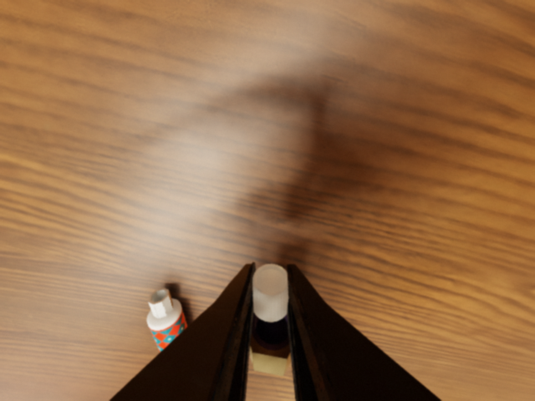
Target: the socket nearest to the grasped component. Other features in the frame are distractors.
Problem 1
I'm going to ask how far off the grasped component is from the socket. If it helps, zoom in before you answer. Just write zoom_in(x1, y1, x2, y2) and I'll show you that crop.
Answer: zoom_in(220, 260, 330, 370)
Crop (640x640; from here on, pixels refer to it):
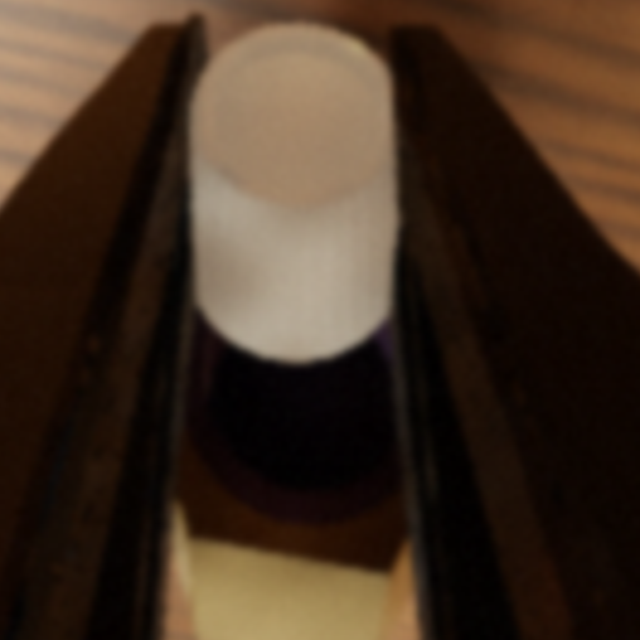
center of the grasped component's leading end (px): [294, 246]
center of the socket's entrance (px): [308, 362]
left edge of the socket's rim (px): [203, 353]
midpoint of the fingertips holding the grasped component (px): [291, 83]
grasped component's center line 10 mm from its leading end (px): [296, 169]
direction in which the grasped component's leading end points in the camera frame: [0.00, 0.86, 0.50]
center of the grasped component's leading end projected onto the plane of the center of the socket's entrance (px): [290, 337]
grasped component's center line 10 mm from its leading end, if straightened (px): [297, 180]

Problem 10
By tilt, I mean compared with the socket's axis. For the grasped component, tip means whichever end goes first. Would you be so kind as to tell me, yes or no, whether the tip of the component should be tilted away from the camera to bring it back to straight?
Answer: Yes

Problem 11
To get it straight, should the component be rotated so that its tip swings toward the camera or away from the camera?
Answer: Away from the camera

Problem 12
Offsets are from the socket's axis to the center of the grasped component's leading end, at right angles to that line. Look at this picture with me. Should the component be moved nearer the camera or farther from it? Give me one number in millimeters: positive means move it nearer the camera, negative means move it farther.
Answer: +2 mm

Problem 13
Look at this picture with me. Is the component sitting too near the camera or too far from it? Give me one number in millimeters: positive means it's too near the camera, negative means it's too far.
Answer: -2 mm
